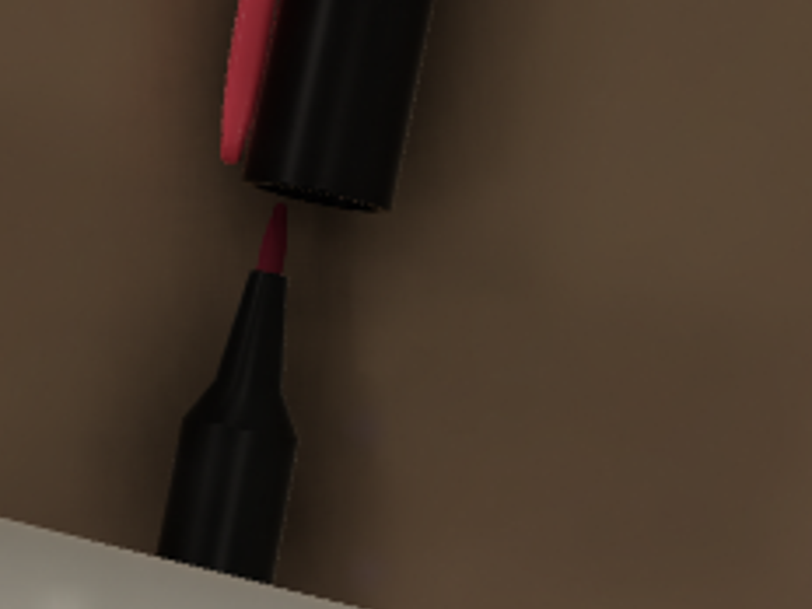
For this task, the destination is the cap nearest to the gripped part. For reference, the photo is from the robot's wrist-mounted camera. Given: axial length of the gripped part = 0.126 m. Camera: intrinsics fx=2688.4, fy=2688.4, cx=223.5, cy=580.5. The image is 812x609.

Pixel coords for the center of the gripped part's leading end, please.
(282, 202)
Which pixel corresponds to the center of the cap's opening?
(316, 198)
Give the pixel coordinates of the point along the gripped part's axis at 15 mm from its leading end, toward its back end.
(242, 417)
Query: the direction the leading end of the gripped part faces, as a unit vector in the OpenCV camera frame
[0.18, -0.98, -0.05]
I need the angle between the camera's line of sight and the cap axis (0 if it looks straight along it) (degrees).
85
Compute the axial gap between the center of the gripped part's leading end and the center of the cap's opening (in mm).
1
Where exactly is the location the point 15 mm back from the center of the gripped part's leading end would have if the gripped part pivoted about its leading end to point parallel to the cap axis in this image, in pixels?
(237, 416)
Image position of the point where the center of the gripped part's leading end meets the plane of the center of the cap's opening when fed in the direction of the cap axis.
(283, 193)
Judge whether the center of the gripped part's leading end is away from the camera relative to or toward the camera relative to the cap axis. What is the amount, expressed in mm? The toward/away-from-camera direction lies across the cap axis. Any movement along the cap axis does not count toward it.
Hard to tell from this view: probably between 5 mm toward and 7 mm away. I'd look again from closer, or from another side.
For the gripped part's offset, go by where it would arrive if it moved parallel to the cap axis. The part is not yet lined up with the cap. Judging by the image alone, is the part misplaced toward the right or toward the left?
Toward the left
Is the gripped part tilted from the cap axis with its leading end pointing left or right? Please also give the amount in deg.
1° left
